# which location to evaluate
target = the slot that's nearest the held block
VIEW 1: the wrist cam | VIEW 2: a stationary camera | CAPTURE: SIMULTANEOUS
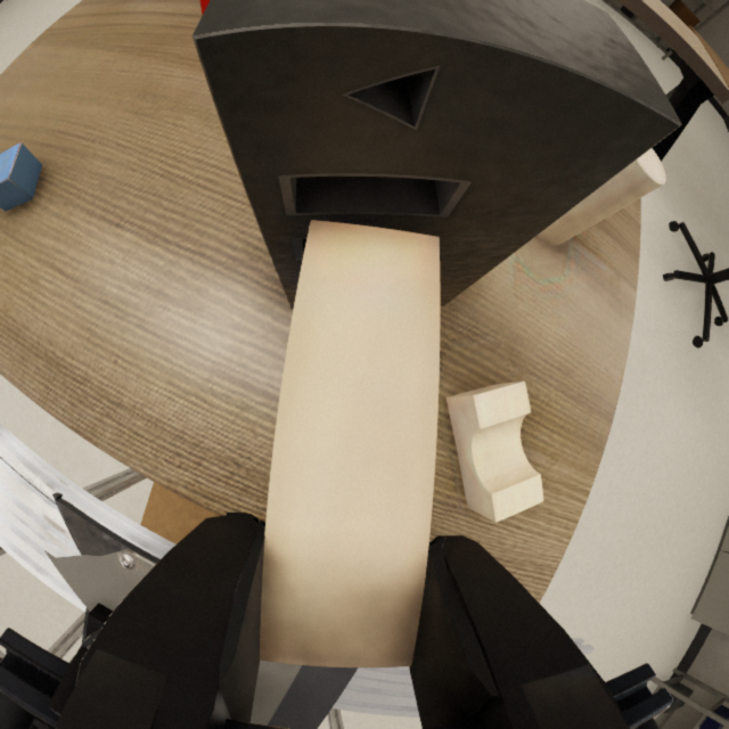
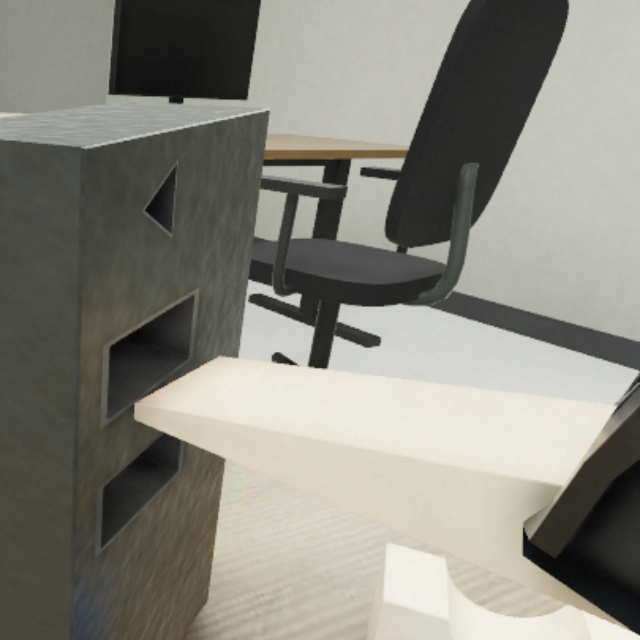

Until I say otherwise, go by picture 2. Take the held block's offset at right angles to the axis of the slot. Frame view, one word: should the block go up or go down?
up
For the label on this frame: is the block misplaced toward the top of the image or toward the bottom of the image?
Bottom
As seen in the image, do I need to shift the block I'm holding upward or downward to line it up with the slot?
upward
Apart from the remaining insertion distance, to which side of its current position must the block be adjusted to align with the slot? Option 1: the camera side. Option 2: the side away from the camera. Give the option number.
1
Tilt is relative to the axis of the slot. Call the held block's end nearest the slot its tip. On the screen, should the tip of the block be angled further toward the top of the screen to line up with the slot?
Yes
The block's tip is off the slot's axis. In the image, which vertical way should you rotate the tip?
Up
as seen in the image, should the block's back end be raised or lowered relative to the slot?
it should be lowered.
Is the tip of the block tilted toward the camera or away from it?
away
